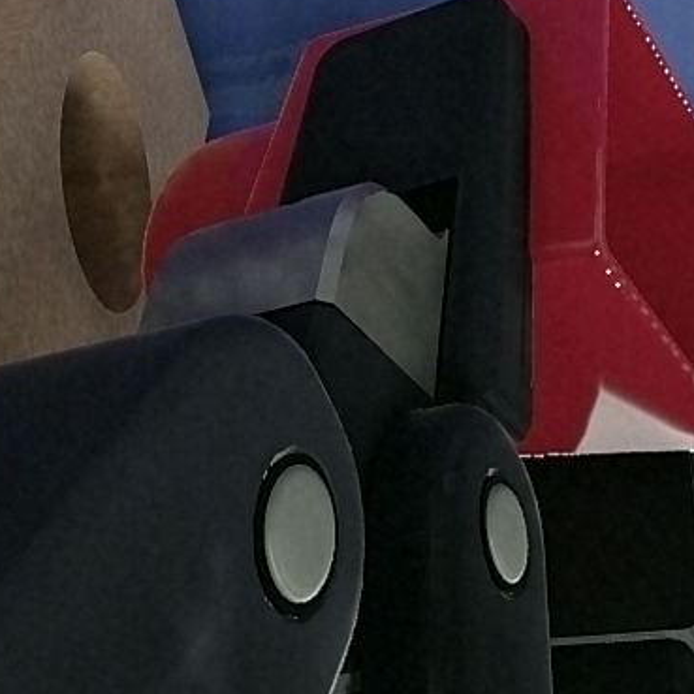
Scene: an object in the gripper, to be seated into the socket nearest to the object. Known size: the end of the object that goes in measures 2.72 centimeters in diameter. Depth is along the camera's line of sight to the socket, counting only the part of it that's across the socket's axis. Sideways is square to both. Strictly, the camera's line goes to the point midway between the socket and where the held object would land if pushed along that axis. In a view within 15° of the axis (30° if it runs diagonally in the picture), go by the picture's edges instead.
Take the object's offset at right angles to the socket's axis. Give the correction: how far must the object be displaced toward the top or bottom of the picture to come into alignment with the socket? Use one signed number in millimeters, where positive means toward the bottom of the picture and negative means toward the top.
-12.2 mm

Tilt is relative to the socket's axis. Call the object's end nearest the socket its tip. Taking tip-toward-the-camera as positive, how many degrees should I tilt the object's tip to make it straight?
29 degrees

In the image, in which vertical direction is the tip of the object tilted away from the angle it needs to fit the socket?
Up

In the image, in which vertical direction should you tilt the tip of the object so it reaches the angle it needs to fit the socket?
Down

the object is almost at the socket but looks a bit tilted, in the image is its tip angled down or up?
its tip is angled up.

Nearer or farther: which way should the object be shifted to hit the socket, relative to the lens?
Farther

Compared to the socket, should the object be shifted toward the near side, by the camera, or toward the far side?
Toward the far side, 5.5 mm.

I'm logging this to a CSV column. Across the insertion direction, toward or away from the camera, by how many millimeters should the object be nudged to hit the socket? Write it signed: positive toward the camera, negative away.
-5.5
